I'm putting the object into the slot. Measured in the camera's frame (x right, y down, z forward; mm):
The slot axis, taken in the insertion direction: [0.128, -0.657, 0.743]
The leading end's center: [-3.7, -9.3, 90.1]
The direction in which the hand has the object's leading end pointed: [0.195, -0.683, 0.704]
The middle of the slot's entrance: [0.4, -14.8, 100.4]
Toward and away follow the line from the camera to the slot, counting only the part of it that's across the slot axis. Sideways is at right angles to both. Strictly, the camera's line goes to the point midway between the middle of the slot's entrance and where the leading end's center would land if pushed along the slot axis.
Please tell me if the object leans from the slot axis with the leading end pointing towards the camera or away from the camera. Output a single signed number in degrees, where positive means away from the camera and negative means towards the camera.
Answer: -3

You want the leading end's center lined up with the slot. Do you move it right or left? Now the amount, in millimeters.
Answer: Right, 3.1 mm

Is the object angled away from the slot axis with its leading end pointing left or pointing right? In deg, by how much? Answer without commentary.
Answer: Right, 3°

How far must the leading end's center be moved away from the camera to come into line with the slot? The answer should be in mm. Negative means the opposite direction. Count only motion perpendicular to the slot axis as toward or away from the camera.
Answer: +2.0
